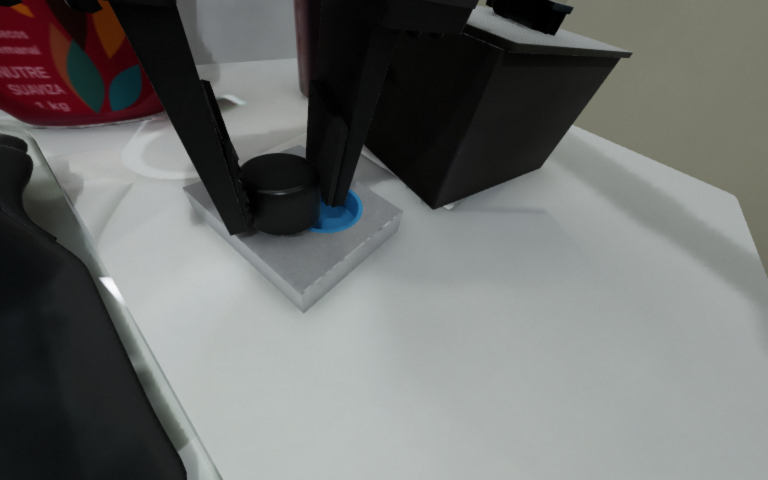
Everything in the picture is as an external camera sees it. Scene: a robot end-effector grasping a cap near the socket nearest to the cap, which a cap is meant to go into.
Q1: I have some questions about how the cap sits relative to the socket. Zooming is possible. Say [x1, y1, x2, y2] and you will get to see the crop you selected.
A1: [120, 60, 440, 380]
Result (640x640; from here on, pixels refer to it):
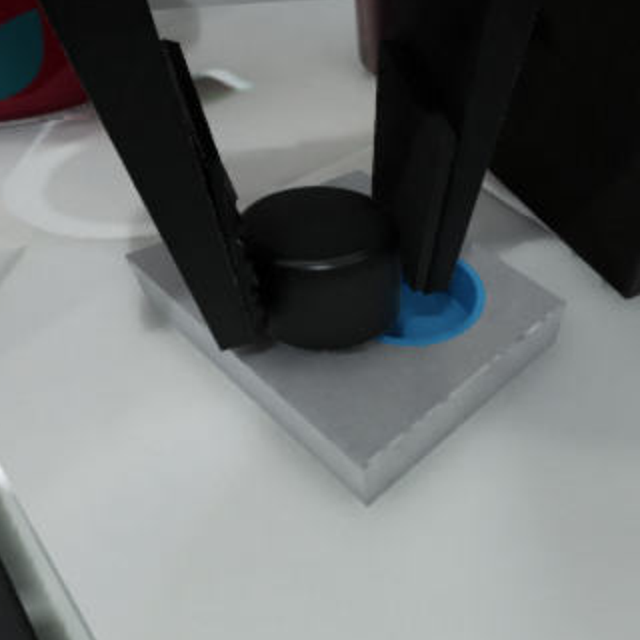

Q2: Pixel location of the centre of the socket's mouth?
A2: (410, 290)

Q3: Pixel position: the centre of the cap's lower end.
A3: (332, 303)

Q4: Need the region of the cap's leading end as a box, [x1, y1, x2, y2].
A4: [256, 262, 402, 352]

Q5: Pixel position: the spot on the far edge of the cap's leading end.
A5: (332, 262)

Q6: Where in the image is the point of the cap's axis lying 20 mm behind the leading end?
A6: (320, 233)

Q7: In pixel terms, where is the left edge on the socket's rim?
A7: (338, 291)

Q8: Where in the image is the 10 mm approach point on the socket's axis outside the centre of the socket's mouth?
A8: (410, 260)

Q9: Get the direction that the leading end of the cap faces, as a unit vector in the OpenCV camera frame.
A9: [-0.14, 0.69, 0.71]

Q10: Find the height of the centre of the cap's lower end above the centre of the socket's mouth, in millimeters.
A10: 2.9 mm

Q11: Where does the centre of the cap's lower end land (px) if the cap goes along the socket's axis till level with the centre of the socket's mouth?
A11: (333, 311)

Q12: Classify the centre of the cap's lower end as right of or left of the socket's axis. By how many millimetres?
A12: Left, 19.7 mm

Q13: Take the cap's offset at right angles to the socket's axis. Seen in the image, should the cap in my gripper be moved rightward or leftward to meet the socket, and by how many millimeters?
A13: Rightward, 19.7 mm

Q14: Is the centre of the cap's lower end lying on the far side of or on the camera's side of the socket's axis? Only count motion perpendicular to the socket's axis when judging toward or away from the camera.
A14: Camera's side

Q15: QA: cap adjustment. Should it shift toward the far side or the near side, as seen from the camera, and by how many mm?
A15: Far side, 7.4 mm

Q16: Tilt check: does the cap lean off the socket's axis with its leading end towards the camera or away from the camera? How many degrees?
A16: Towards, 3 degrees

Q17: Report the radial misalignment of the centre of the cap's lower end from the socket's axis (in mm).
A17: 21.1 mm
